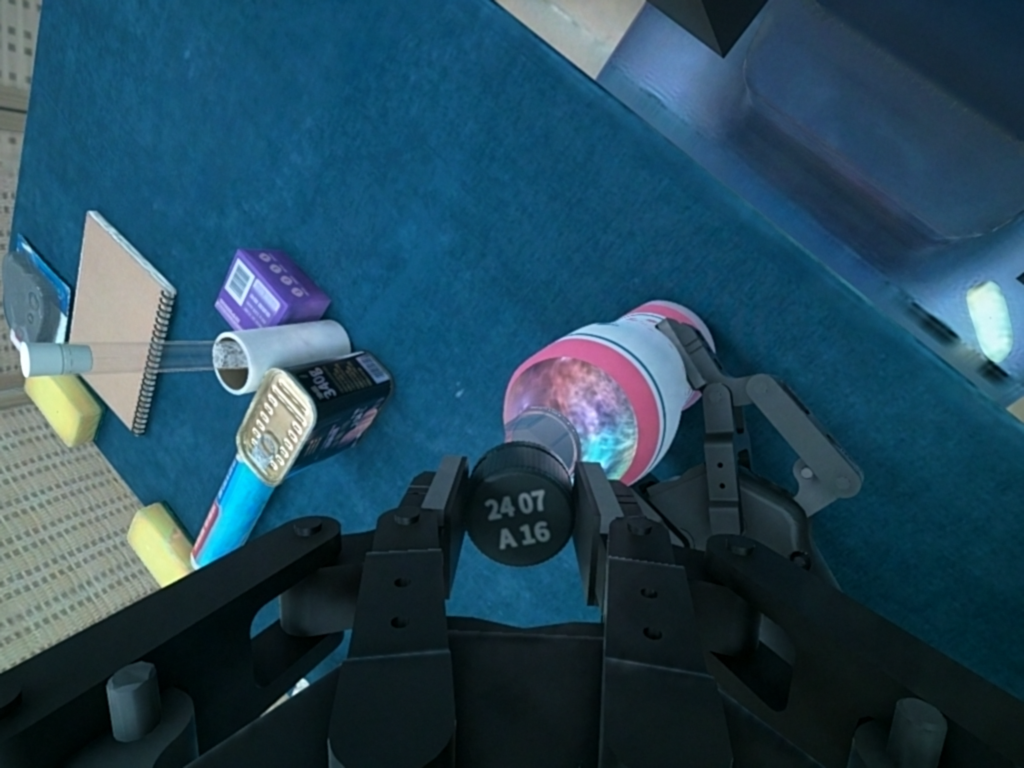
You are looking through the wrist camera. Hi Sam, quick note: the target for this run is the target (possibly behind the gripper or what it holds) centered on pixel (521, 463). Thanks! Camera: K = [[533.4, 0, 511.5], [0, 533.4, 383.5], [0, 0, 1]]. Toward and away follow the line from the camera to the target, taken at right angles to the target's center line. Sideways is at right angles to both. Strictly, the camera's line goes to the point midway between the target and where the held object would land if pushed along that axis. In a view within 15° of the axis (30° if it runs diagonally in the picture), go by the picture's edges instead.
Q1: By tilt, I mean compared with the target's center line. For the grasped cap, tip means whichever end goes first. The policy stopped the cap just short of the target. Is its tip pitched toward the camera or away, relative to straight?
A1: Its tip is pitched away from the camera.
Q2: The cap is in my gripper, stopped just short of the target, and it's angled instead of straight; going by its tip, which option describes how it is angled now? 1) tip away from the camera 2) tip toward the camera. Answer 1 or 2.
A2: 1
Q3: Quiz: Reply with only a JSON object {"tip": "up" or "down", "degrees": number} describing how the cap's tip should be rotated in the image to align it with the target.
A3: {"tip": "down", "degrees": 18}
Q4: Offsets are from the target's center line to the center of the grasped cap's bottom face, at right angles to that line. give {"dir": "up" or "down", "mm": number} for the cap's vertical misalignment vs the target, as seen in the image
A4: {"dir": "down", "mm": 6}
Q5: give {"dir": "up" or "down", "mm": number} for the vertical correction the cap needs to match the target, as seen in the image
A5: {"dir": "up", "mm": 6}
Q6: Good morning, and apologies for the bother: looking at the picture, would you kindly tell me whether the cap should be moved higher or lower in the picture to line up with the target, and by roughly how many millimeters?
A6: Higher, by 6 mm
